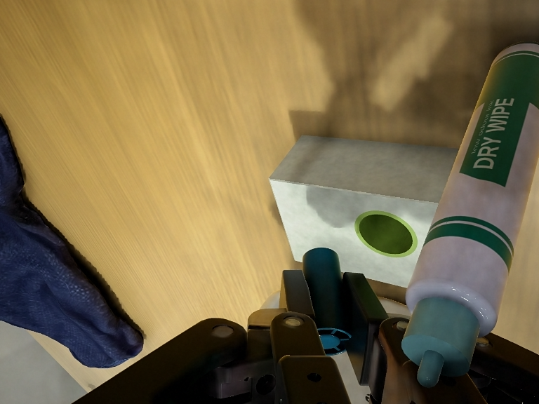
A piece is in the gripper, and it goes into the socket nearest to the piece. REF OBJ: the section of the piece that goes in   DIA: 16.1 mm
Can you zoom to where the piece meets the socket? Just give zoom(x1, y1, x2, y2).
zoom(180, 100, 480, 400)
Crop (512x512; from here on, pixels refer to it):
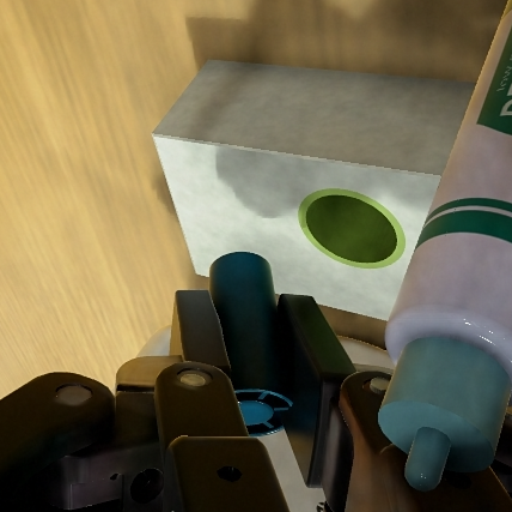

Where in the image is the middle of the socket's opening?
(350, 229)

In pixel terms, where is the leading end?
(240, 270)

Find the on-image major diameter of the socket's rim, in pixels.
96

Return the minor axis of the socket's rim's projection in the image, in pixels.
60

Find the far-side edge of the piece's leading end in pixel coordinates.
(233, 289)

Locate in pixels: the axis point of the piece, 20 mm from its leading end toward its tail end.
(244, 346)

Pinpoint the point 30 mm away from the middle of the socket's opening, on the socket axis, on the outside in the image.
(300, 333)

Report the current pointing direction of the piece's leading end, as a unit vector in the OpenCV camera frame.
[0.03, -0.70, 0.72]

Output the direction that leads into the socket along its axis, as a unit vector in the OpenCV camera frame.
[0.48, -0.65, 0.59]

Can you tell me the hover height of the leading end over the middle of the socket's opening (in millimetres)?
17

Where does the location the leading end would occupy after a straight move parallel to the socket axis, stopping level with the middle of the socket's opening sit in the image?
(269, 218)

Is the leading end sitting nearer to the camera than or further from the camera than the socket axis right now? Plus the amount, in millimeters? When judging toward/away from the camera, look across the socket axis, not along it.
10 mm further

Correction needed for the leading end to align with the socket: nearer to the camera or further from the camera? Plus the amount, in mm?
10 mm nearer

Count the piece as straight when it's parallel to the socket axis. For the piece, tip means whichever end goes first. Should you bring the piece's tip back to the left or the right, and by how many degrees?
The right, 26°

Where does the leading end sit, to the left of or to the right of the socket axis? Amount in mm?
17 mm left

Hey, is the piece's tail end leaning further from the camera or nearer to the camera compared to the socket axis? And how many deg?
8° nearer

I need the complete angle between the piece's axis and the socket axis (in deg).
27
